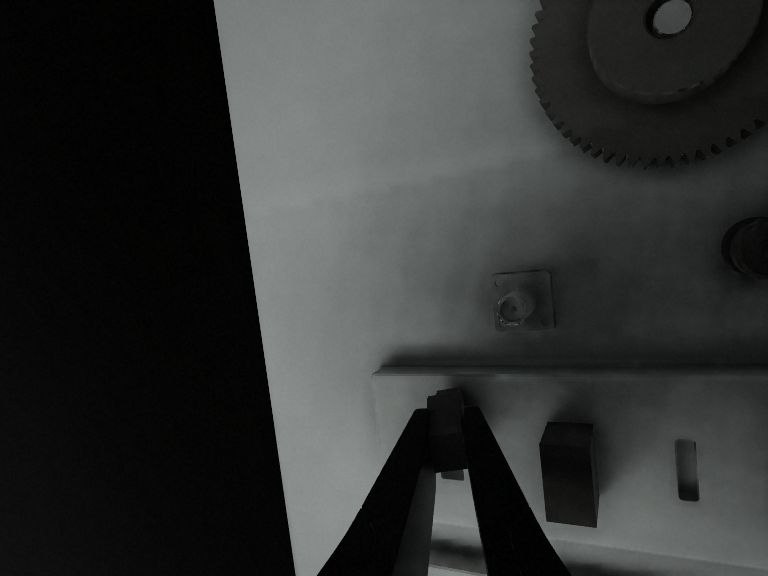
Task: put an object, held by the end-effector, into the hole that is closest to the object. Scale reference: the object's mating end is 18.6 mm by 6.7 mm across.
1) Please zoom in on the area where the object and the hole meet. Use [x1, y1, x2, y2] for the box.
[340, 290, 560, 510]
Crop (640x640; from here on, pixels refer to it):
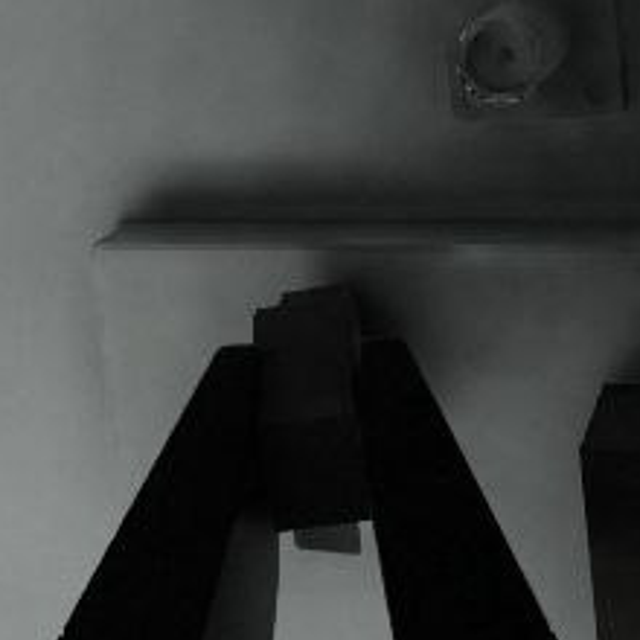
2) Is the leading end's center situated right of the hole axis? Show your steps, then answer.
Leading end at [331, 373], hole at [318, 465]
Gap along the axis ≈ 3.0 mm
Pushed straight in, it lands at [340, 363]
Its miss has a component of 19.7 px right
Scale that way ≈ 9.1 px/mm
Offset = 19.7 / 9.1 = 2.2 mm
=> Yes
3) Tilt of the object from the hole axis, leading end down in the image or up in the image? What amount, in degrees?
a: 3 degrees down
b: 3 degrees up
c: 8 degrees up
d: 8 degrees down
a
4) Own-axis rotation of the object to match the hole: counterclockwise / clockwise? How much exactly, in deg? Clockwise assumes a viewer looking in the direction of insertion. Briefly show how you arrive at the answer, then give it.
Across its leading end, its midline runs from [300, 378] to [363, 368]
Matched to the hole, that would run from [300, 374] to [364, 371]
So it's rolled about 6° counterclockwise
=> 6 degrees clockwise
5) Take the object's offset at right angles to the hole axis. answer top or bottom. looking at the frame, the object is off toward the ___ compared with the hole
top
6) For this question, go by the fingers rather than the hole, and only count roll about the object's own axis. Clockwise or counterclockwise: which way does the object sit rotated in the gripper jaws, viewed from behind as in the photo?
Counterclockwise
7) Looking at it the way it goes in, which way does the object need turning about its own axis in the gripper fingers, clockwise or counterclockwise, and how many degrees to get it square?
6° clockwise
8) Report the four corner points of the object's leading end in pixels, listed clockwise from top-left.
[281, 293], [344, 282], [382, 453], [319, 462]
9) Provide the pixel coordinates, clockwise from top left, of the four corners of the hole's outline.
[276, 376], [342, 380], [362, 555], [295, 548]
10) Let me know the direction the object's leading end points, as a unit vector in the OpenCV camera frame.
[0.19, -0.09, 0.98]
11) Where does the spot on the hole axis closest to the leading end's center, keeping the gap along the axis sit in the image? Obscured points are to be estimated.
[310, 477]
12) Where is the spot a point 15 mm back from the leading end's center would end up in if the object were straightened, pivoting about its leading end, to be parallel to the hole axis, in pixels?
[284, 429]
